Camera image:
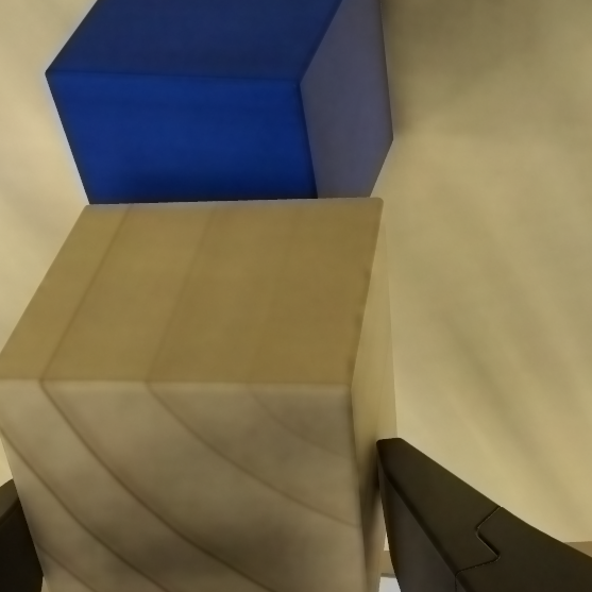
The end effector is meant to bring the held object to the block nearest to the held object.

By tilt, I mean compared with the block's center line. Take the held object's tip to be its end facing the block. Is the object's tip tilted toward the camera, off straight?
No.
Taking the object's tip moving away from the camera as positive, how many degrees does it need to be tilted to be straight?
-15°
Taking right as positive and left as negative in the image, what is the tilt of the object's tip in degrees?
-3°
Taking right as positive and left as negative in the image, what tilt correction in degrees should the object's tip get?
3°
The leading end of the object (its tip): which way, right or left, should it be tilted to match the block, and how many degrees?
Right, 3°
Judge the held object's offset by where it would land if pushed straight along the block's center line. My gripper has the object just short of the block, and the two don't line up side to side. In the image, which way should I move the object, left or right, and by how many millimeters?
Left, 21 mm
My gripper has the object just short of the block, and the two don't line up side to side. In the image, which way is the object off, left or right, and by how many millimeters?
Right, 21 mm
